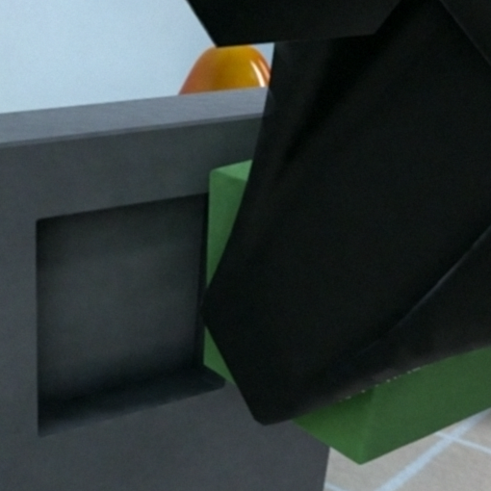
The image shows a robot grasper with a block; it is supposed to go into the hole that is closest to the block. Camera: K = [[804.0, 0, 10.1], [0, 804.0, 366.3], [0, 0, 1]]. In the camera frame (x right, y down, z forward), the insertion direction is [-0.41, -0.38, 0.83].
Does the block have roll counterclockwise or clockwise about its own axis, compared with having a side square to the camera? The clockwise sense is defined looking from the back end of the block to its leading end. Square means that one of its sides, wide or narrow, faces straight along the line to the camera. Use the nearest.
counterclockwise

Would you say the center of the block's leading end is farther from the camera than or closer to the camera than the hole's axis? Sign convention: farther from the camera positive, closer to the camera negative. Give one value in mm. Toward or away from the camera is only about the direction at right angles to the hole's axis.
14.6

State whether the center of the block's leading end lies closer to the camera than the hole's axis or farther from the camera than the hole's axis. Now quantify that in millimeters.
14.6 mm farther

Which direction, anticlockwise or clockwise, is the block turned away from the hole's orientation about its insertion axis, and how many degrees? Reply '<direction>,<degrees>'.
anticlockwise,5

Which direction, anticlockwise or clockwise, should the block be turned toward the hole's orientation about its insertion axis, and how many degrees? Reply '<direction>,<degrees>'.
clockwise,5

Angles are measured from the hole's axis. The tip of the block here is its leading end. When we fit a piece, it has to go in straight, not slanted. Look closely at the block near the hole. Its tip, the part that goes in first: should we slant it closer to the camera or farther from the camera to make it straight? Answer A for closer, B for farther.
B

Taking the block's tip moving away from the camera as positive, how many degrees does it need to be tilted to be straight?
2°

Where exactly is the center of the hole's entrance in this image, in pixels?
(139, 313)

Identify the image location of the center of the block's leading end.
(289, 247)

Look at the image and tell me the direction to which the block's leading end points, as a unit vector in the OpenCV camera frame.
[-0.43, -0.41, 0.80]

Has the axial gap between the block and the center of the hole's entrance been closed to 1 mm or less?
no

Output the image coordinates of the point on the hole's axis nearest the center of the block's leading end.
(171, 332)

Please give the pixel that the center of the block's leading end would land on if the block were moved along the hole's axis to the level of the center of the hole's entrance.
(252, 233)
